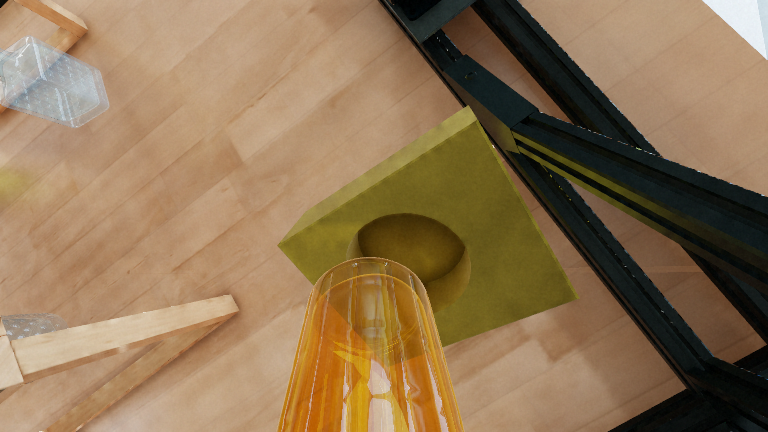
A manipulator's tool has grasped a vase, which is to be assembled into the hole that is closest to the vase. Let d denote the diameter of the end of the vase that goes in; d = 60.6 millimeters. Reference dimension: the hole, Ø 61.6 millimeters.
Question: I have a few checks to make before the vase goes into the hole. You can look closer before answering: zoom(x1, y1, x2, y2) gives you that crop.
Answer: zoom(220, 102, 550, 432)
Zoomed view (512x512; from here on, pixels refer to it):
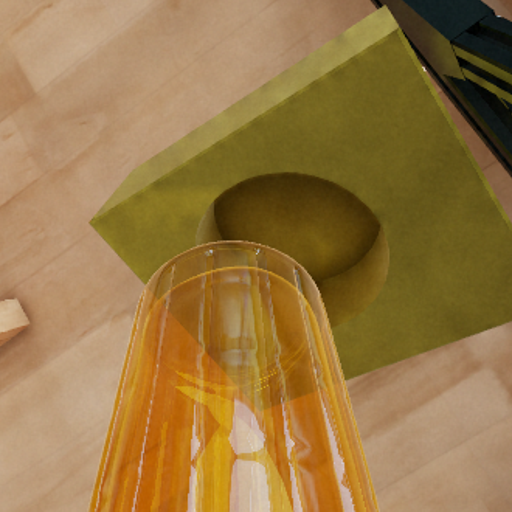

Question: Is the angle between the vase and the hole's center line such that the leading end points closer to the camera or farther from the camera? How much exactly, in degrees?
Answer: 3° farther

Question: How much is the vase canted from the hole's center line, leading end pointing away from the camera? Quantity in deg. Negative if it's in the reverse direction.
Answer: 3

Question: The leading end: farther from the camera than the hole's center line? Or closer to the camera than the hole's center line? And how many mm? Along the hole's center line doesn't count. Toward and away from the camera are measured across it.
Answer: 22 mm farther

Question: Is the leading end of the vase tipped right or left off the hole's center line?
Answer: Left

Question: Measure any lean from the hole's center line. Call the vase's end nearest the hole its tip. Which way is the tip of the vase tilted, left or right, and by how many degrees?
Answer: Left, 11 degrees

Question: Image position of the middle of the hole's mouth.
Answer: (289, 259)

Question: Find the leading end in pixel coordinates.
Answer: (230, 312)

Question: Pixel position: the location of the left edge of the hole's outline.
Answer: (195, 238)

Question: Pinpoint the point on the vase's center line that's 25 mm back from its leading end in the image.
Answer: (232, 373)

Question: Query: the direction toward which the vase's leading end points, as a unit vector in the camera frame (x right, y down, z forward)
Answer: [-0.06, -0.44, 0.90]

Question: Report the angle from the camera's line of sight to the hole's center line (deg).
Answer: 36

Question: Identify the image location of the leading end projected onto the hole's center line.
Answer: (287, 271)

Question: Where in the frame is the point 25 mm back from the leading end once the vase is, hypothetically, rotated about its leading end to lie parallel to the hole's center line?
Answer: (214, 373)

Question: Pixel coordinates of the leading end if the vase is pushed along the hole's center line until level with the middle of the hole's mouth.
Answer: (234, 300)

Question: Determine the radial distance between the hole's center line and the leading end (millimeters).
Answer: 26
